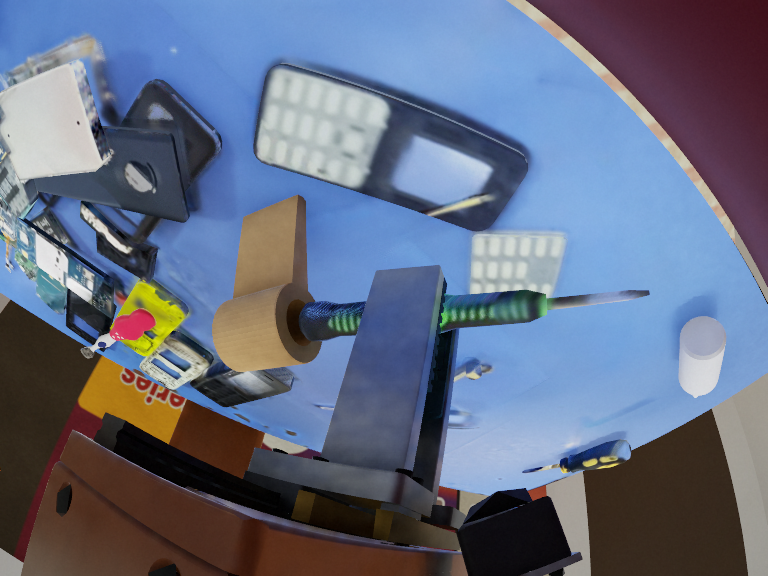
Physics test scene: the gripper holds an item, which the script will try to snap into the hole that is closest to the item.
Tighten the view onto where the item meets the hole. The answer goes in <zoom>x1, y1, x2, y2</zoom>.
<zoom>280, 270, 390, 380</zoom>
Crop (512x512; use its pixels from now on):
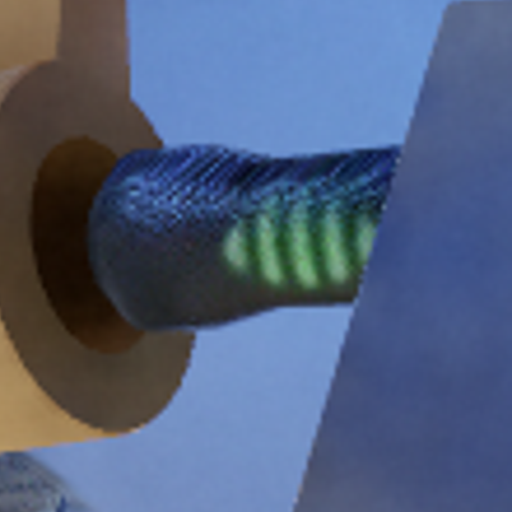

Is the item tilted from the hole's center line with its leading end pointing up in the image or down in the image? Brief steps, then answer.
Leading end at (121, 242)
20 mm back along its center line: (325, 229)
If it were straight, that would be at (320, 200)
The difference has a component of 29.2 px down in the image
At about 12.17 px/mm, that's 29.2 / 12.17 = 2.4 mm
Its tail end leans asin(2.4 / 20) = 7° that way, so its leading end points up in the image
Answer: Up

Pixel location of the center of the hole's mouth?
(97, 244)

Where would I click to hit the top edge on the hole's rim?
(75, 135)

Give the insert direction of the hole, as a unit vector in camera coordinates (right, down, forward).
[-0.91, 0.21, 0.36]

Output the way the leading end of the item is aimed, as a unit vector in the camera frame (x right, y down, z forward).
[-0.93, 0.09, 0.36]

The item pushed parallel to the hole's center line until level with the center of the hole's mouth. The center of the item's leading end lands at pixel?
(101, 246)
